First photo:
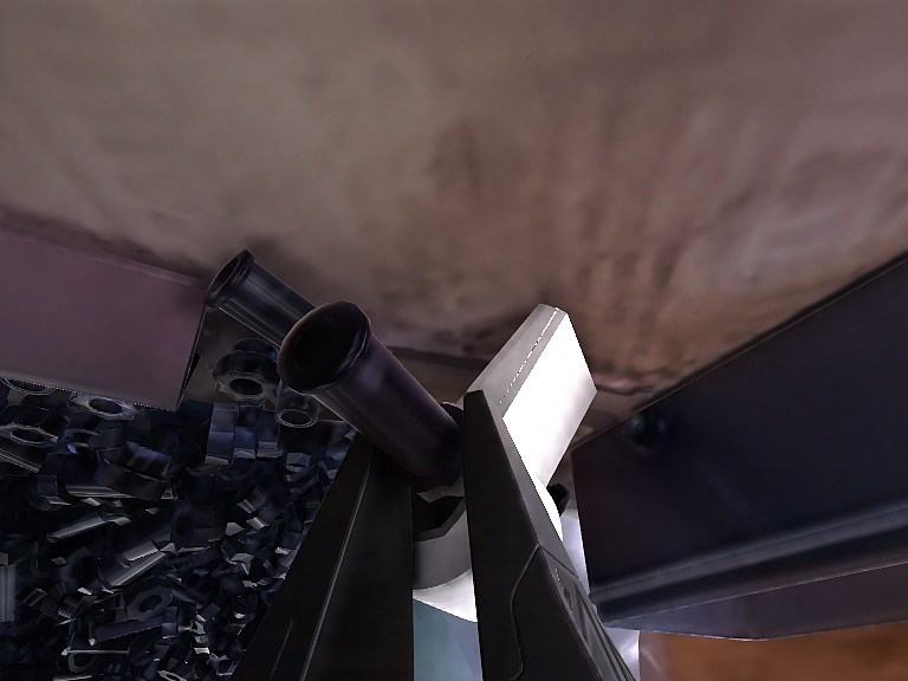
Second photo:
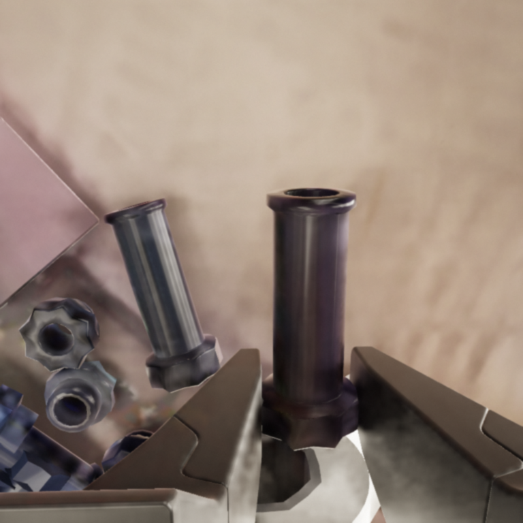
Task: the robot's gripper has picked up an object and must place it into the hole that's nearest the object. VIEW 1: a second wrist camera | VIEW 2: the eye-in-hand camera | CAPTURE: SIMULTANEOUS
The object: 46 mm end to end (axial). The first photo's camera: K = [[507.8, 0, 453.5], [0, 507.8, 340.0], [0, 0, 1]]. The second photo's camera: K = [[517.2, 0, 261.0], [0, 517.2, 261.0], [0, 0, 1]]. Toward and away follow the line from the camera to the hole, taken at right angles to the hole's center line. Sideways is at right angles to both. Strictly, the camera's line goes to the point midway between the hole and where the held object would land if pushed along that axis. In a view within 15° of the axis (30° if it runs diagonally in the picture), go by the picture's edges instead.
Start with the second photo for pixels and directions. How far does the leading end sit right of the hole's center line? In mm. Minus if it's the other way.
10

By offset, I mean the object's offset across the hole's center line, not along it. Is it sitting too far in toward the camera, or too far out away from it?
Too far out away from it

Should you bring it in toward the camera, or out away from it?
In toward the camera

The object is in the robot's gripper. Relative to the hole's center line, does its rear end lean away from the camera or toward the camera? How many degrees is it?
toward, 0.3 degrees

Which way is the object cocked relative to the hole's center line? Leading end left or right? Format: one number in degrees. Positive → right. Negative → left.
0.8

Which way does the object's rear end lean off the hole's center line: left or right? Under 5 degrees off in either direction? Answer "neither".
neither
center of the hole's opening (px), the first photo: (423, 486)
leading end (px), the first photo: (446, 458)
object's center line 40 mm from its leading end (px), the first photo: (341, 362)
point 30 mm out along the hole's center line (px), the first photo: (354, 432)
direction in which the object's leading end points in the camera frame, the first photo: [0.40, 0.55, 0.73]
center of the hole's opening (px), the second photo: (258, 467)
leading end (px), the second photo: (307, 422)
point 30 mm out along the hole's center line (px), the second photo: (259, 328)
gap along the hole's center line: 9 mm
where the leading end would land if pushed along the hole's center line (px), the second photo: (305, 461)
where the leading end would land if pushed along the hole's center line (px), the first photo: (462, 473)
